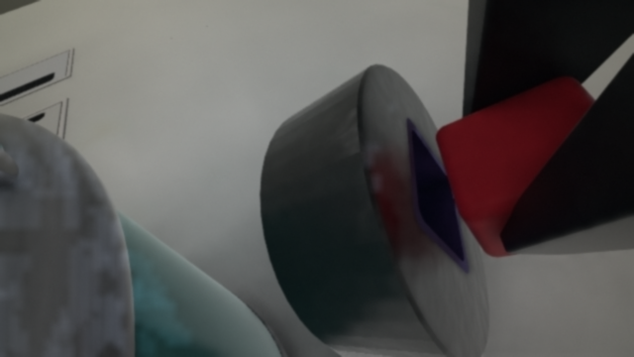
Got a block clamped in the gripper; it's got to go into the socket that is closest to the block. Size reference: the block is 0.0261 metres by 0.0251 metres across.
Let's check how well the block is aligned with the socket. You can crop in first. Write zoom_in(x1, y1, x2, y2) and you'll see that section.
zoom_in(310, 60, 540, 290)
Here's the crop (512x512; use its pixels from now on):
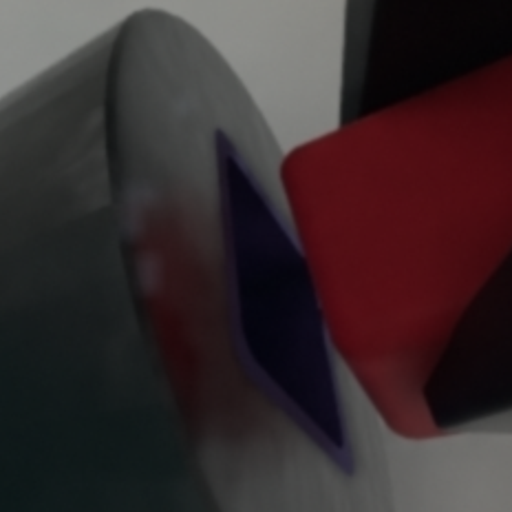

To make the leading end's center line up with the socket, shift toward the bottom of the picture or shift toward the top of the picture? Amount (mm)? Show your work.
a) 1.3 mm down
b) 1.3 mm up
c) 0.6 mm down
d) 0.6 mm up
Leading end at (332, 300), socket at (285, 300)
Gap along the axis ≈ 5.0 mm
Pushed straight in, it lands at (286, 312)
Its miss has a component of 11.3 px toward the bottom of the picture
Scale that way ≈ 8.89 px/mm
Offset = 11.3 / 8.89 = 1.3 mm
Final answer: b

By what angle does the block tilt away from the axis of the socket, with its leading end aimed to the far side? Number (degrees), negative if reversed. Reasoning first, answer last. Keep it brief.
If it were straight, the block would be seen about 80° from end-on
It's seen about 85° from end-on
Its tail end leans 85 - 80 = 5° to the far side, so its leading end points to the near side
Final answer: -5

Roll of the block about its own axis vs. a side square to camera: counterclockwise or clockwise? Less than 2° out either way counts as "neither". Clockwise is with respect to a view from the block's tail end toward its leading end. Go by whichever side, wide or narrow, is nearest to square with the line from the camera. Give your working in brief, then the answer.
Across its leading end, its midline runs from (304, 216) to (367, 406)
Square to the camera, that would run from (291, 197) to (376, 412)
So it's rolled about 31° clockwise
Final answer: Clockwise
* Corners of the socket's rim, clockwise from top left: (224, 145), (311, 269), (346, 456), (243, 349)
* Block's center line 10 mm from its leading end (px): (439, 270)
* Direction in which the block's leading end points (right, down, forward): [-0.79, 0.34, 0.51]
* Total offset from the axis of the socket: 1.9 mm
